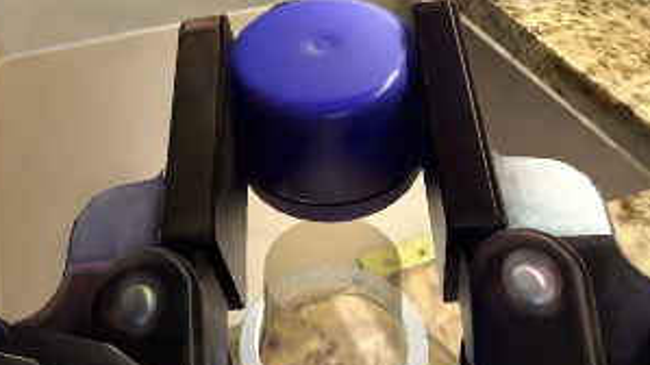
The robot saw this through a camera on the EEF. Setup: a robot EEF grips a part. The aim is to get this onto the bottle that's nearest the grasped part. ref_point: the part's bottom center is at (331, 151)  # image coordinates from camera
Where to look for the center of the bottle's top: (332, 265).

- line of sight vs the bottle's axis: 42°
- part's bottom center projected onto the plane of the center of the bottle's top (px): (332, 239)
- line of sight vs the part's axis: 45°
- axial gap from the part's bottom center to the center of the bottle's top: 19.1 mm
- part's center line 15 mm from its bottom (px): (324, 80)
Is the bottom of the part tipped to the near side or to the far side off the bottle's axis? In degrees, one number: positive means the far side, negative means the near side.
6
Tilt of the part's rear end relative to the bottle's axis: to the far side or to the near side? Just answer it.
near side
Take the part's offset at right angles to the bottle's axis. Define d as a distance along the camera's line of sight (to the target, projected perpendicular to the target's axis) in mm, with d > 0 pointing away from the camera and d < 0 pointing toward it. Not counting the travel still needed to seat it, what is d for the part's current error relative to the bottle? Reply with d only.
5.7
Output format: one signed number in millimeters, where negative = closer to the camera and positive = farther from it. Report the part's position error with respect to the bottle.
5.7
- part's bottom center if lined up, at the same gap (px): (331, 175)
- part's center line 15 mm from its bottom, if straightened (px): (330, 73)
